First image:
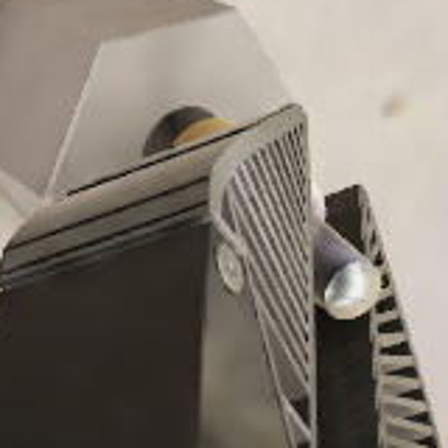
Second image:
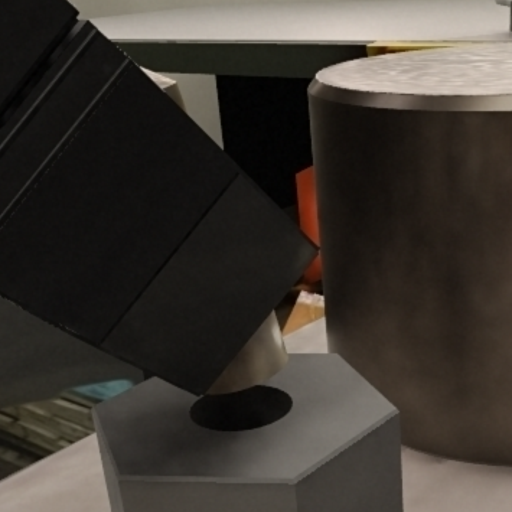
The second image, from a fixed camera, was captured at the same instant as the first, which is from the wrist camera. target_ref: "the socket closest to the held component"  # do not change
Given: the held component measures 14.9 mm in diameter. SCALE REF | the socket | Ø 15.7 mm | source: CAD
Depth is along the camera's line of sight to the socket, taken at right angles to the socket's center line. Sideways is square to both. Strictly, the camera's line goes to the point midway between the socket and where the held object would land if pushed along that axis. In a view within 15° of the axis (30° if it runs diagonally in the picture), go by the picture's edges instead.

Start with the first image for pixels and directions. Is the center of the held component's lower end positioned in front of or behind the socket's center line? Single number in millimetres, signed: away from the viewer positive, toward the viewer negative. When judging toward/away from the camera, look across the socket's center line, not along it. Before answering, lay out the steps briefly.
The first image: leading end at (209, 164), socket at (184, 155)
The second image: leading end at (240, 369), socket at (241, 406)
Let g be the gap along the axis, d the offset away from the first image's camera, and s the offset downward in the first image
s ≈ -0.5 mm
In the first image it looks 4.0 mm out along the axis: 0.63 g + 0.78 d = 4.0
In the second image it looks 5.6 mm out along the axis: 0.9 g - 0.36 d - 0.25 s = 5.6
Solving: g = 6.1 mm, d = 0.2 mm
Final answer: 0.2
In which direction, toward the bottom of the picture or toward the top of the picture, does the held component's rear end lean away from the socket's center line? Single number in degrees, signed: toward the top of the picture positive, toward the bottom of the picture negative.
-8
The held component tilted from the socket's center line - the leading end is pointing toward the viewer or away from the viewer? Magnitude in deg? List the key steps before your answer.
If it were straight, the held component would be seen about 40° from end-on
It's seen about 34° from end-on
Its rear end leans 40 - 34 = 6° toward the viewer, so its leading end points away from the viewer
Final answer: Away, 6°
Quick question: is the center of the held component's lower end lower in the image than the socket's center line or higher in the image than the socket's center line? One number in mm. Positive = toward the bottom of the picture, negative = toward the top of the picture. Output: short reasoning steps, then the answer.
Leading end at (209, 164), socket at (184, 155)
Gap along the axis ≈ 6.2 mm
Pushed straight in, it lands at (186, 153)
Its miss has a component of 3.0 px toward the top of the picture
Scale that way ≈ 6.49 px/mm
Offset = 3.0 / 6.49 = 0.5 mm
Final answer: -0.5
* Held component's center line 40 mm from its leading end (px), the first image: (346, 284)
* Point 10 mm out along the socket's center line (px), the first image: (222, 174)
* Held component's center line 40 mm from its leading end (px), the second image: (151, 102)
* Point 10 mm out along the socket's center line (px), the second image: (234, 346)
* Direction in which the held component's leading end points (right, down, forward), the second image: [0.24, 0.87, 0.43]
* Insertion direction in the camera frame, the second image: [0.06, 0.90, 0.42]
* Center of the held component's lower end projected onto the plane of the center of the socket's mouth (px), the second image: (244, 406)
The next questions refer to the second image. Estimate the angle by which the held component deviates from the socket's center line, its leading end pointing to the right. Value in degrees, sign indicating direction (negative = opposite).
11
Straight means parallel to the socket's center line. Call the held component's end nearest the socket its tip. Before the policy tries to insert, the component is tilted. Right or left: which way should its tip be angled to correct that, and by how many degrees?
Left, 11 degrees
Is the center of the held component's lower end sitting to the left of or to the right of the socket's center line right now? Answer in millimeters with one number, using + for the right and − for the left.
0.5
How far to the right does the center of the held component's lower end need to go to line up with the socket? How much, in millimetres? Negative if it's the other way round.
-0.5
